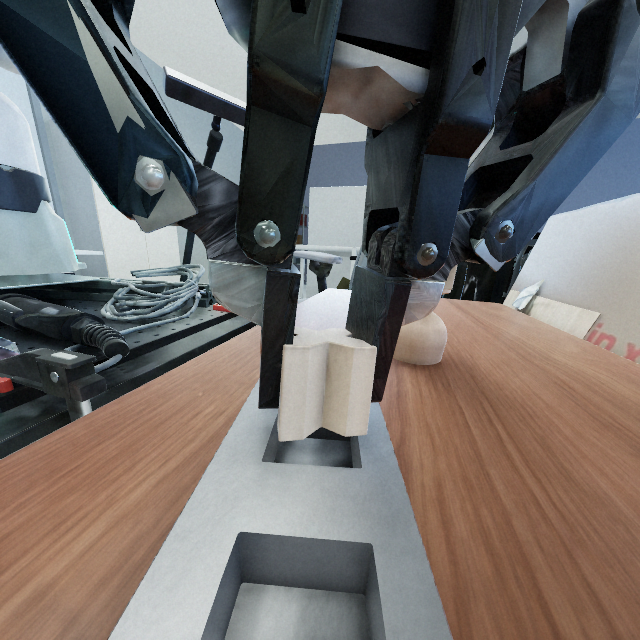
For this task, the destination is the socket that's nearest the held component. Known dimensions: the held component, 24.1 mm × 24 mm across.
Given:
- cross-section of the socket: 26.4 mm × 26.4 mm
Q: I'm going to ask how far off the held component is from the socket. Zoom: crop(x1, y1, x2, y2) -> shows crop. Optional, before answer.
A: crop(180, 280, 420, 520)
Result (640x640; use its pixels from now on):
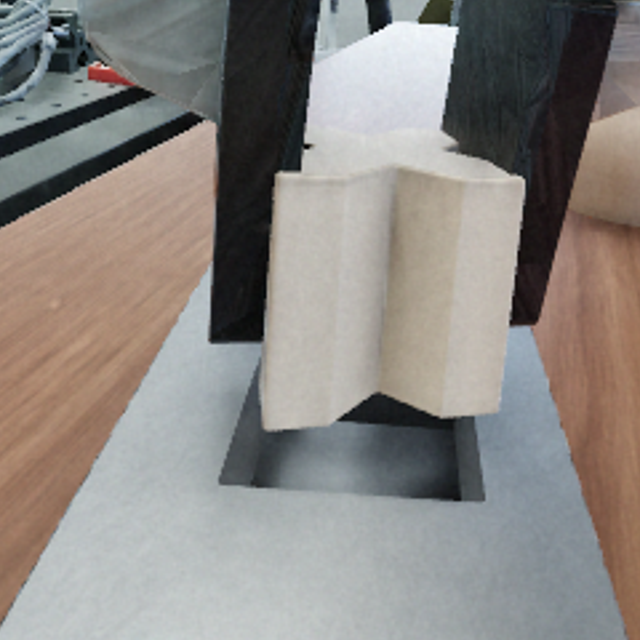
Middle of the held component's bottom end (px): (362, 358)
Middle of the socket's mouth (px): (359, 400)
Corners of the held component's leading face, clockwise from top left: (253, 311), (431, 306), (501, 417), (262, 433)
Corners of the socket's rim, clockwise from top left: (270, 325), (463, 339), (486, 506), (216, 484)
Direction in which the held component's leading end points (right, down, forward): [-0.08, 0.98, 0.16]
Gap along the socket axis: 5.4 mm
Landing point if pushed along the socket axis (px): (360, 397)

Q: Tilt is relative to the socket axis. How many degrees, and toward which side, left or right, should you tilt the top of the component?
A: 2 degrees, left

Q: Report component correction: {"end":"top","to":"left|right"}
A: {"end":"top","to":"left"}

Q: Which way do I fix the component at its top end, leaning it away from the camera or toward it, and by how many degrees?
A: Toward the camera, 7°

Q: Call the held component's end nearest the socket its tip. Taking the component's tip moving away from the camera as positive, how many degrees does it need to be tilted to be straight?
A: 7°

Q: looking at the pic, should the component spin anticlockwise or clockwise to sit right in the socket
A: clockwise

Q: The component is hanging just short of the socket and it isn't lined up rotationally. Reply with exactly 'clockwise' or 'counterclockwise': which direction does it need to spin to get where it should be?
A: clockwise

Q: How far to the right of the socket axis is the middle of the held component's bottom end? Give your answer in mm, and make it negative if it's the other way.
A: +0.1
